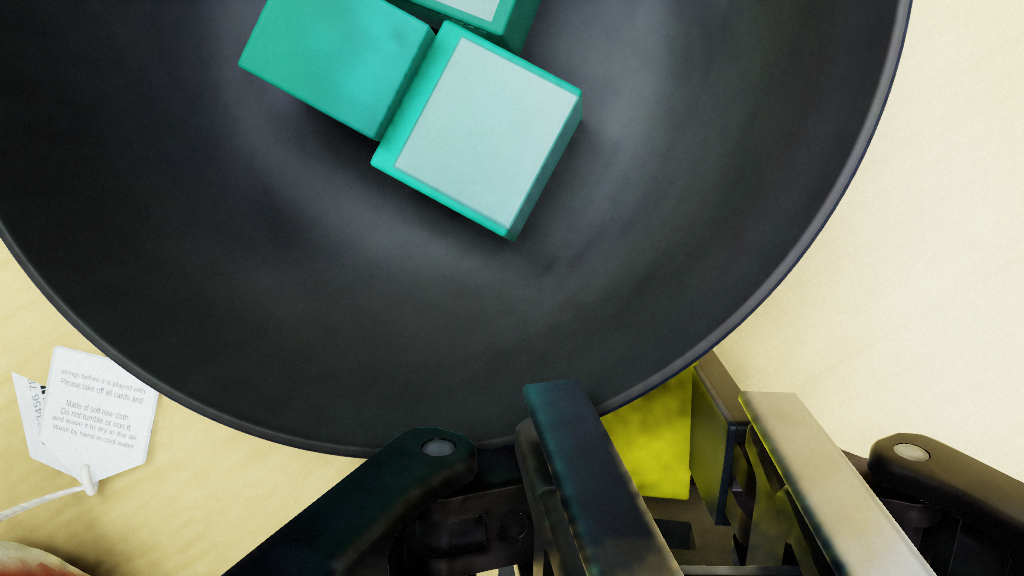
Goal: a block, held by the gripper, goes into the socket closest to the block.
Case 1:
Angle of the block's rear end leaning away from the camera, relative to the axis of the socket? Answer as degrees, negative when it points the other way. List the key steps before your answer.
If it were straight, the block would be seen about 71° from end-on
It's seen about 70° from end-on
Its rear end leans 71 - 70 = 1° towards the camera, so its leading end points away from the camera
So: -1
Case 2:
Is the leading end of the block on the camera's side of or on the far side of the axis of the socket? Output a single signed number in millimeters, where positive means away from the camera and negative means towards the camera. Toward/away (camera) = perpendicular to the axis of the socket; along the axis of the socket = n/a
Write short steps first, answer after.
Leading end at (624, 485), socket at (622, 528)
Gap along the axis ≈ 7.4 mm
Pushed straight in, it lands at (621, 517)
Its miss has a component of 10.4 px away from the camera
Scale that way ≈ 1.74 px/mm
Offset = 10.4 / 1.74 = 6.0 mm
So: 6.0
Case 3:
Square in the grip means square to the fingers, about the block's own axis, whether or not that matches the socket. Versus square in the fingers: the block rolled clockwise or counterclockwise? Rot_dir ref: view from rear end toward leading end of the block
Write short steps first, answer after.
Across its leading end, its midline runs from (563, 479) to (686, 491)
Square in the fingers, that would run from (563, 482) to (684, 487)
So it's rolled about 10° clockwise
So: Clockwise
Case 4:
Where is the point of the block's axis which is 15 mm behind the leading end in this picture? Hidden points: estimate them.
(628, 418)
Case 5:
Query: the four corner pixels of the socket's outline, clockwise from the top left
(555, 507), (690, 522), (697, 551), (548, 534)
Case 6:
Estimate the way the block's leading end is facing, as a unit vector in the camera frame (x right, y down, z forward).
[-0.05, 0.99, 0.10]
